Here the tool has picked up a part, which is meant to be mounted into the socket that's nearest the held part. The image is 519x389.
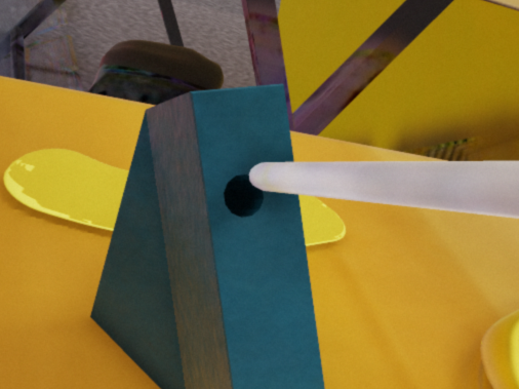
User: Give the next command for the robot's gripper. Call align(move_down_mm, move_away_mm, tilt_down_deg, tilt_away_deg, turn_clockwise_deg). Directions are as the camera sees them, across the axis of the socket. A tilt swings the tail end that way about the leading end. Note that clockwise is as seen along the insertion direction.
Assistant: align(3.3, -2.6, -4, -2, 0)
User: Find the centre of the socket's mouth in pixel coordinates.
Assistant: (243,195)
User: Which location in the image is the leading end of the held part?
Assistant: (256,176)
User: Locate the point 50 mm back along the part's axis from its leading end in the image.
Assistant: (427,184)
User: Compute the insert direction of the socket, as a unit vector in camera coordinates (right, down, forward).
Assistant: [-0.47, 0.02, 0.88]
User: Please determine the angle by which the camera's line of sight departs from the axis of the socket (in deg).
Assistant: 22°
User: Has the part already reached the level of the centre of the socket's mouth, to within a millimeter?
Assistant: yes
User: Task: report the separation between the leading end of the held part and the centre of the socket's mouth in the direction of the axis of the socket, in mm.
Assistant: 1 mm
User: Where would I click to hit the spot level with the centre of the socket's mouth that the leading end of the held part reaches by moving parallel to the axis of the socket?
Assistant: (255,176)
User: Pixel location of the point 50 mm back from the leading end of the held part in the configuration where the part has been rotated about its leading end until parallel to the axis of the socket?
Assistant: (413,157)
